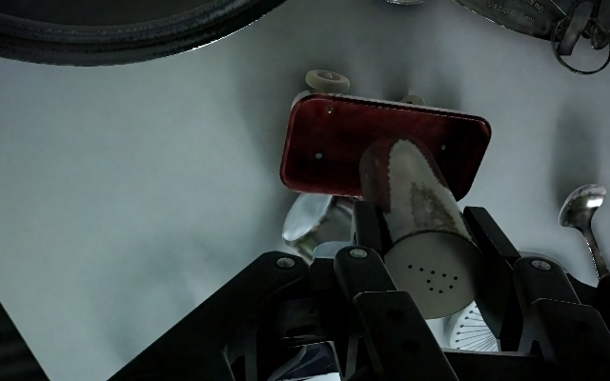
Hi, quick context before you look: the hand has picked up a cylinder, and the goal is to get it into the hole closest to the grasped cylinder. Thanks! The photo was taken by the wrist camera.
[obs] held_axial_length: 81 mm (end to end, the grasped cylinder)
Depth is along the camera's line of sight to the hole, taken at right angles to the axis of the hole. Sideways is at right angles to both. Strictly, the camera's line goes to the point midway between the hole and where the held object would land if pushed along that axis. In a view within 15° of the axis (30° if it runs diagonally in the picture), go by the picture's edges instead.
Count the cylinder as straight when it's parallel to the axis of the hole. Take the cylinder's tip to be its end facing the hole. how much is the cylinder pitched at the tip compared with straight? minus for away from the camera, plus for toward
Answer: -11°
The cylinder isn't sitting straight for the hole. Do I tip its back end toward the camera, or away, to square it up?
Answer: Away
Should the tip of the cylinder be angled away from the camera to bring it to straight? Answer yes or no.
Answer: no
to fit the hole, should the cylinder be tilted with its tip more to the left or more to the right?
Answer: left
